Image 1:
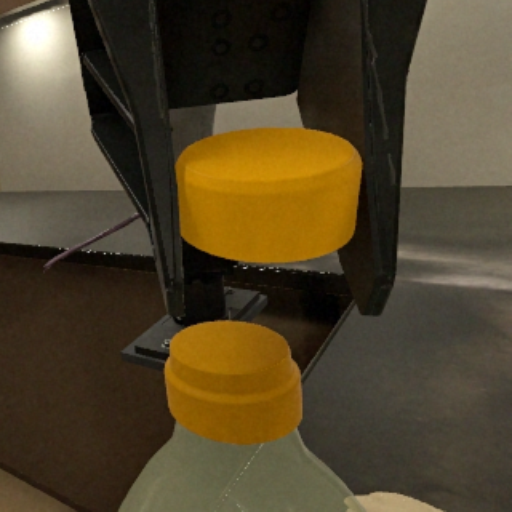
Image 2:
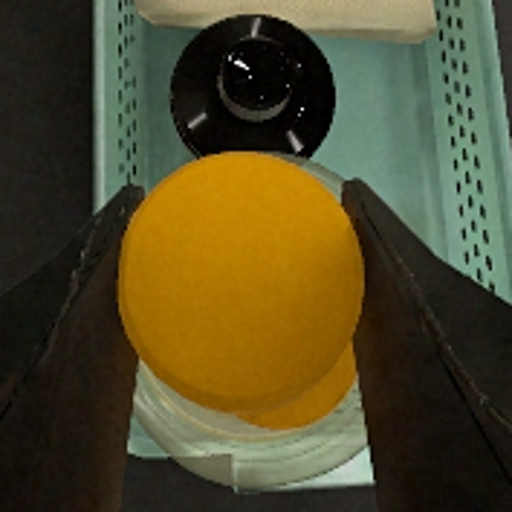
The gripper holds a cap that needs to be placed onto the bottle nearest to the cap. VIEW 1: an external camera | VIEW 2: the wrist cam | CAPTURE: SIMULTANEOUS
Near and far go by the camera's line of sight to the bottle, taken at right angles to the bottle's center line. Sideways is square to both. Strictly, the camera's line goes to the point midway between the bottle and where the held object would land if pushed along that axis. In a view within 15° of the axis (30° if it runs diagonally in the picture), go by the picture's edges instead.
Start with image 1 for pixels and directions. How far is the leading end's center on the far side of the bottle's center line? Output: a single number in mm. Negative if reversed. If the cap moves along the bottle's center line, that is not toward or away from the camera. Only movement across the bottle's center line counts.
-9

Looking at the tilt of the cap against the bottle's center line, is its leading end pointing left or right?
left

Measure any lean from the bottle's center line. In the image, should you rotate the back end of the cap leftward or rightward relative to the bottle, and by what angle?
Leftward, 4°

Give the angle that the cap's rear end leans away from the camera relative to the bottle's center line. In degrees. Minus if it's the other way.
-11

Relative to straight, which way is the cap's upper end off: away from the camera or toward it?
Its upper end is off toward the camera.

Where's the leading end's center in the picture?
[260, 223]

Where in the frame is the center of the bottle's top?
[226, 344]

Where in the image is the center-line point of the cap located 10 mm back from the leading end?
[261, 179]

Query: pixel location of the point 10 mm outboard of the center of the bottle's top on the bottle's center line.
[223, 306]

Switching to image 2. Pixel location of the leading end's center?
[242, 289]

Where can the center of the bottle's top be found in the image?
[282, 341]

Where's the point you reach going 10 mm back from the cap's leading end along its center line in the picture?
[240, 277]

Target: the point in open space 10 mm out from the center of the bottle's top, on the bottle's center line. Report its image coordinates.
[286, 347]

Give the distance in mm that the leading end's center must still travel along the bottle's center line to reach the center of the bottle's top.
33 mm

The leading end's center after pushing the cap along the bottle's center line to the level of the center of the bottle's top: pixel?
[237, 282]

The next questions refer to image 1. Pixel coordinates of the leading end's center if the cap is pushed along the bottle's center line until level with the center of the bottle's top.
[270, 365]

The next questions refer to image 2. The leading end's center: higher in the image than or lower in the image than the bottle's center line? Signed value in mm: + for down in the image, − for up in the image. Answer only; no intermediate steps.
-10

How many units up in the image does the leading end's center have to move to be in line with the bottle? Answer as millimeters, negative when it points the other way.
-10

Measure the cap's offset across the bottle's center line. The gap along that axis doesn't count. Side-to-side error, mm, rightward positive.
-8 mm

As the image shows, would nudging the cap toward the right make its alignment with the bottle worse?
No
